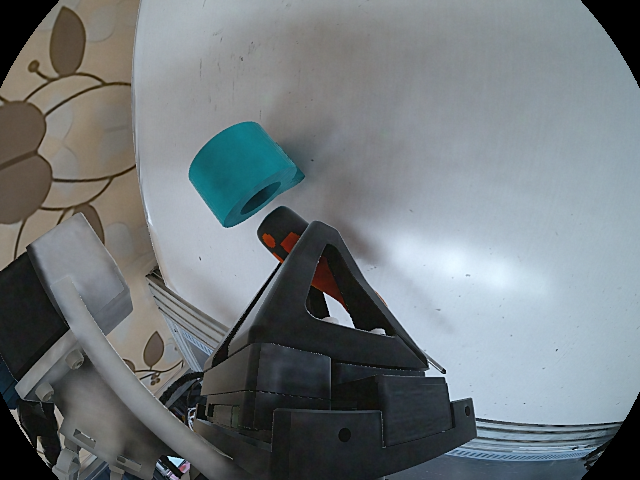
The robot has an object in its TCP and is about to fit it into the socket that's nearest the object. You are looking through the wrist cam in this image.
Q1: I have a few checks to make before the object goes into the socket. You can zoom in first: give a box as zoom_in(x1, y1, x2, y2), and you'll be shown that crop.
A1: zoom_in(180, 150, 350, 320)
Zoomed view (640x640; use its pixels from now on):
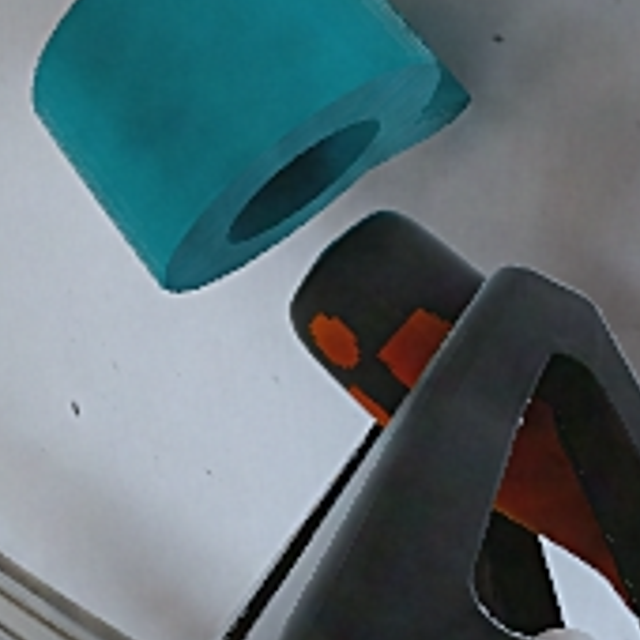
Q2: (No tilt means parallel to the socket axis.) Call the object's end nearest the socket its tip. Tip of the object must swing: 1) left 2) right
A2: 2
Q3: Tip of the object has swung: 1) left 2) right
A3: 1
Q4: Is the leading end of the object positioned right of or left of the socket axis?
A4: Left
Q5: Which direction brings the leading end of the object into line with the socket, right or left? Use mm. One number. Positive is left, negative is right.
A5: -3.5
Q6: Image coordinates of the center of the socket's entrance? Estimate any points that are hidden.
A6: (304, 181)
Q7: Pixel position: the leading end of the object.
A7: (327, 251)
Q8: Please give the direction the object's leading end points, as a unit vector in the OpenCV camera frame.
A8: [-0.74, -0.67, -0.06]
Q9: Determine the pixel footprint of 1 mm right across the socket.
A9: 7.6
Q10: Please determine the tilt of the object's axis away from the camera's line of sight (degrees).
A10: 80.6°
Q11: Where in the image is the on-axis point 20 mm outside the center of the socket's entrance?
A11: (398, 297)
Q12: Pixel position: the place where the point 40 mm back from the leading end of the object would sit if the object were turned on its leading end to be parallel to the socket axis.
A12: (513, 477)
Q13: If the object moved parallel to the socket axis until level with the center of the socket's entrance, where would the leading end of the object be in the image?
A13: (289, 204)
